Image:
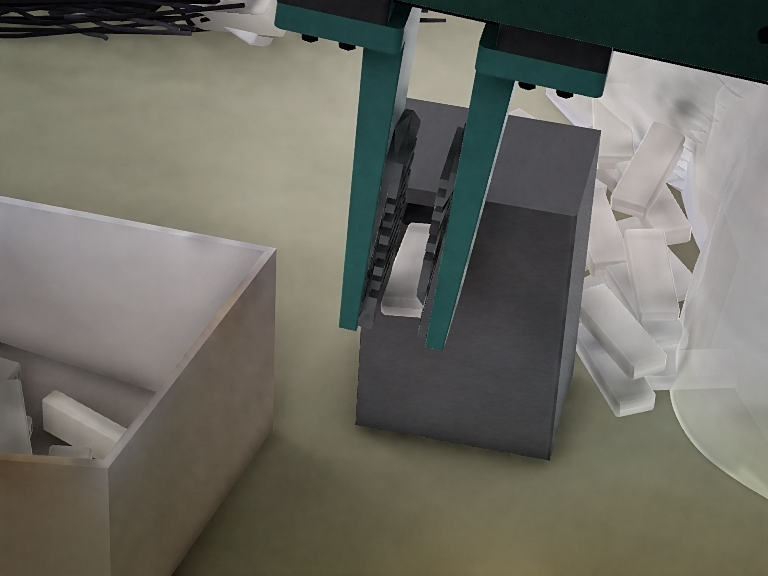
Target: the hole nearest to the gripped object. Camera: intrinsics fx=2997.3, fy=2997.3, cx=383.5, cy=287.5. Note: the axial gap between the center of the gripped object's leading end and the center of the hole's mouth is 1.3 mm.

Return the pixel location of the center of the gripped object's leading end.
(431, 232)
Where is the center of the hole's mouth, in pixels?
(426, 217)
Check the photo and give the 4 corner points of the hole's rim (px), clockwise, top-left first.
(402, 201), (450, 210), (449, 232), (401, 223)
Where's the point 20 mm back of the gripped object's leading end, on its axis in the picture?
(413, 278)
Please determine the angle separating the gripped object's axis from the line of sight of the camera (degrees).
35°
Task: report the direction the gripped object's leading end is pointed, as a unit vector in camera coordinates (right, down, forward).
[0.21, -0.55, 0.81]
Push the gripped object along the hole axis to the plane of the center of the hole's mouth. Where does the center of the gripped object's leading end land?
(432, 229)
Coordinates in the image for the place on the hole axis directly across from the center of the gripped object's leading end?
(424, 220)
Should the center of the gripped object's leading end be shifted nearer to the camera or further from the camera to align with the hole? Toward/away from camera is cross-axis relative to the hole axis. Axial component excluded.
nearer
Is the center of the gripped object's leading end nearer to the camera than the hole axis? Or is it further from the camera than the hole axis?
further
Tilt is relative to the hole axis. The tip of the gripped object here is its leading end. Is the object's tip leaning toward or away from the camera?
It's leaning away from the camera.
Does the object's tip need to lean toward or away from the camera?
It needs to lean toward the camera.
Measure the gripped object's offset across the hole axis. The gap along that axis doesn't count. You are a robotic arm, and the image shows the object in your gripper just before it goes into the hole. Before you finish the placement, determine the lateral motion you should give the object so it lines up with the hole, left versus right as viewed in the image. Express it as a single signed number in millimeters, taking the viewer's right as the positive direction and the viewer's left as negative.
-2 mm
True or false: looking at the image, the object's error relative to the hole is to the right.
True
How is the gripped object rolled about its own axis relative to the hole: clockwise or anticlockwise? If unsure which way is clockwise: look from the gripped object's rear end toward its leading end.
anticlockwise
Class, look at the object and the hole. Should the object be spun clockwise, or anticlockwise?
clockwise
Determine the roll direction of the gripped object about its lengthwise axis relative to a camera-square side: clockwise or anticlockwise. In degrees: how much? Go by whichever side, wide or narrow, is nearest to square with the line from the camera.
anticlockwise, 20°
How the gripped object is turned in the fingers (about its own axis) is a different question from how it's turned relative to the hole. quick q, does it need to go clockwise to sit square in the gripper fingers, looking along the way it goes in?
yes
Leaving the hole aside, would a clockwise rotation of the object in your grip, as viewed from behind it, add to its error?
No
